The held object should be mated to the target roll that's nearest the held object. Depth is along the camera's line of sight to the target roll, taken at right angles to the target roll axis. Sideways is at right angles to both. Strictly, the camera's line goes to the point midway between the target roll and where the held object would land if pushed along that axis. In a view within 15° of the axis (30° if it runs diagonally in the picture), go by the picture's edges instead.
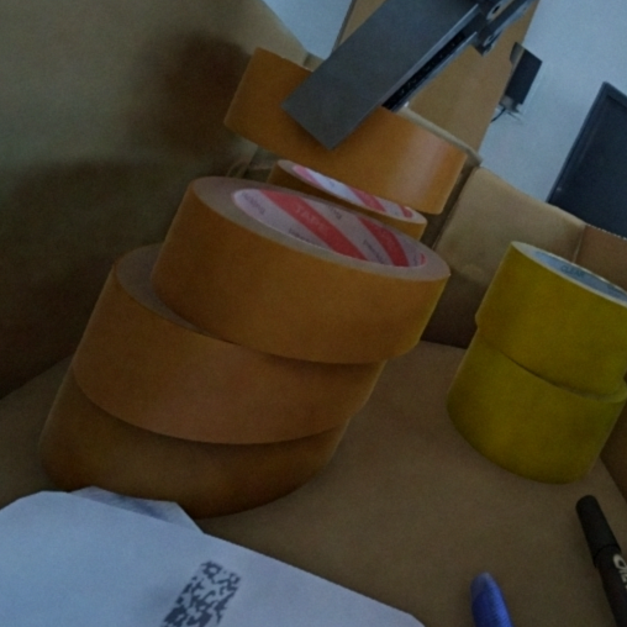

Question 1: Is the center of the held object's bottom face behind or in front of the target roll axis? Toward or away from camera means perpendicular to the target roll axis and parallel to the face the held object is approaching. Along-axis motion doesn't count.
Behind

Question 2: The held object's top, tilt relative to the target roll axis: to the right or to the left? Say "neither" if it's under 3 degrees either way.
neither

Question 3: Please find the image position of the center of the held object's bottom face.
(346, 171)

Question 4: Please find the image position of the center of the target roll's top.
(341, 228)

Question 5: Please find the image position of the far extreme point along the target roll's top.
(348, 207)

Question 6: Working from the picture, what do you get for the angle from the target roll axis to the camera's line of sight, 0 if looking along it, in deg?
76.6 degrees

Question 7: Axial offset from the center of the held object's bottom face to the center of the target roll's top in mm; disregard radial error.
18.8 mm

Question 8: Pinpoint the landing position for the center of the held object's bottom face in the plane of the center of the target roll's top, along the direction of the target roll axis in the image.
(331, 204)

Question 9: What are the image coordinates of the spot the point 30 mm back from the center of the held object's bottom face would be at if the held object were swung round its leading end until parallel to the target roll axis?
(370, 118)

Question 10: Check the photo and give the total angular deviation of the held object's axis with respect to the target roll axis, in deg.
0.4 degrees
